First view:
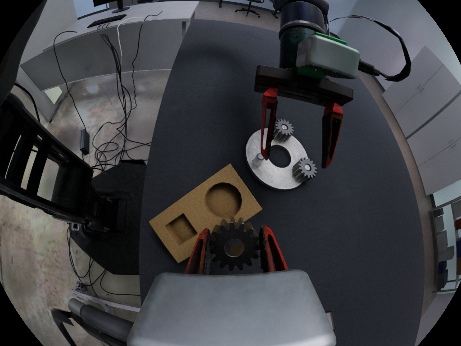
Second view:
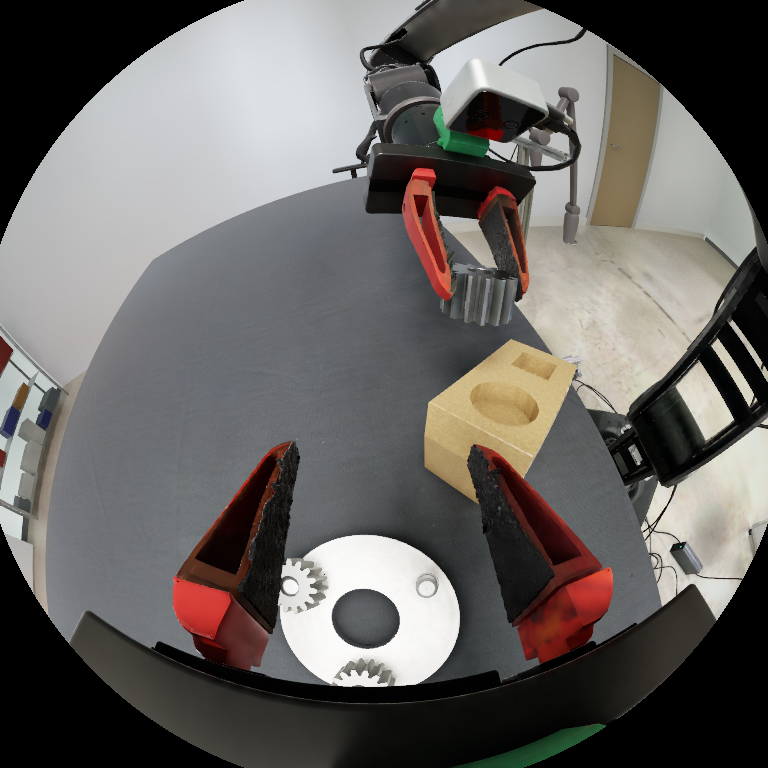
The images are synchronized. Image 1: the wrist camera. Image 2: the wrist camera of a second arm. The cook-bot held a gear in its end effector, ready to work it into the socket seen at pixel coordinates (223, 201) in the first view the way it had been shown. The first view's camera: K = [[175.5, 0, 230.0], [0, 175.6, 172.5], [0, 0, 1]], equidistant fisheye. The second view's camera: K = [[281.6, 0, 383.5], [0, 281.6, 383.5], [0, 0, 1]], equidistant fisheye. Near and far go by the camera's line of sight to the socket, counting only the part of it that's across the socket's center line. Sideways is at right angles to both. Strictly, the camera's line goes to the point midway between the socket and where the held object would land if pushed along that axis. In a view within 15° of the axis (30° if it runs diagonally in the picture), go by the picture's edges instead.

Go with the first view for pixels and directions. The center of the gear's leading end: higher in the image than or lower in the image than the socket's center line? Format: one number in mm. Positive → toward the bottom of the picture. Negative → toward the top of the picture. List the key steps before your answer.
Leading end at (234,238), socket at (223,201)
Gap along the axis ≈ 44.6 mm
Pushed straight in, it lands at (234,226)
Its miss has a component of 25.5 px toward the bottom of the picture
Scale that way ≈ 0.85 px/mm
Offset = 25.5 / 0.85 = 30.0 mm
Answer: 30.0
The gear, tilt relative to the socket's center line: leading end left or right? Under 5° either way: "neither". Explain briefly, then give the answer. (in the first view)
Leading end at (234,238)
20 mm back along its center line: (234,245)
If it were straight, that would be at (233,246)
The difference has a component of 0.2 px right
At about 1.25 px/mm, that's 0.2 / 1.25 = 0.2 mm
Its back end leans asin(0.2 / 20) = 1° that way, so its leading end points left
Answer: neither
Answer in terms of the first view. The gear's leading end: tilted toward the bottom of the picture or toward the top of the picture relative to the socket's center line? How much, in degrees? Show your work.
Leading end at (234,238)
20 mm back along its center line: (234,245)
If it were straight, that would be at (233,246)
The difference has a component of 0.3 px toward the top of the picture
At about 1.13 px/mm, that's 0.3 / 1.13 = 0.3 mm
Its back end leans asin(0.3 / 20) = 1° that way, so its leading end points toward the bottom of the picture
Answer: 1° down
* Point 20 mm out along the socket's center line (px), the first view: (221,203)
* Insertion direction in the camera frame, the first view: [0.03, 0.06, 1.00]
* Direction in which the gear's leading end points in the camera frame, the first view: [0.02, 0.07, 1.00]
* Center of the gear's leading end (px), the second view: (475,312)
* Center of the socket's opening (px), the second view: (505,401)
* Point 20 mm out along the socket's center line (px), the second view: (513,372)
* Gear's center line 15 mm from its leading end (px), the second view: (478,287)
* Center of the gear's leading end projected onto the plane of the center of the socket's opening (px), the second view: (465,377)
